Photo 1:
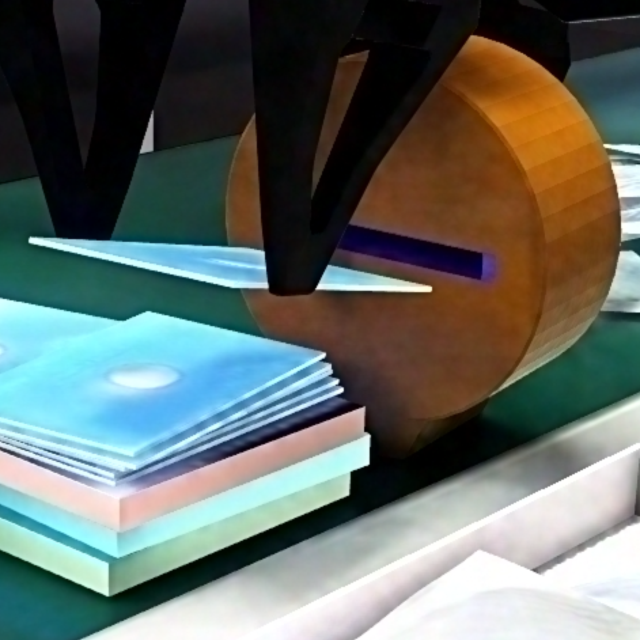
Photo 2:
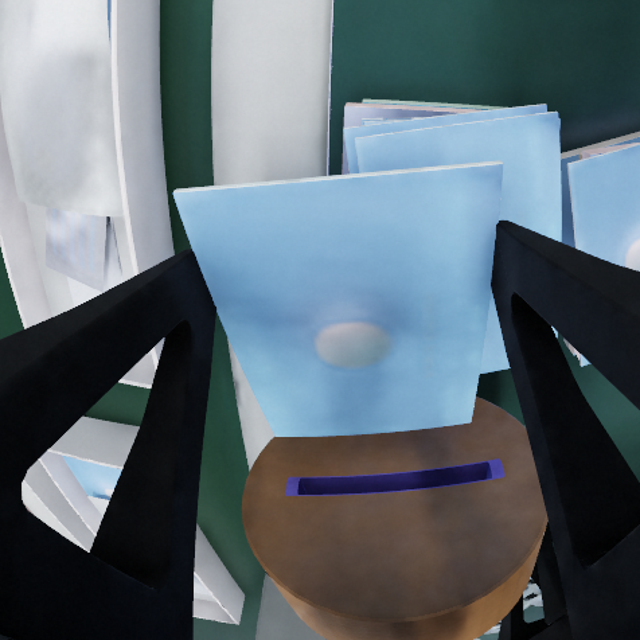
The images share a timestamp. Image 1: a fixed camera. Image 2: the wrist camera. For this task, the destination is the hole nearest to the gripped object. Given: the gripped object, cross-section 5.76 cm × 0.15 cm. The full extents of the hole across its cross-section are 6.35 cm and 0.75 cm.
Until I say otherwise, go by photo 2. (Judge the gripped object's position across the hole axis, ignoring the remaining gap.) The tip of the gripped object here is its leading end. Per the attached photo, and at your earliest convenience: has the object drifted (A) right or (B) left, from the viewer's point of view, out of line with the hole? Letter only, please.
B
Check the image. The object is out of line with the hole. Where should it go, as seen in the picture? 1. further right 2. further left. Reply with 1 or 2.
1
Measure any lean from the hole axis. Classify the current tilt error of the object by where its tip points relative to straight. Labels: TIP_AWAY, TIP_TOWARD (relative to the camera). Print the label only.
TIP_AWAY
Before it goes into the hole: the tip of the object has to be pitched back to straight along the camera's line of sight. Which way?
Toward the lens
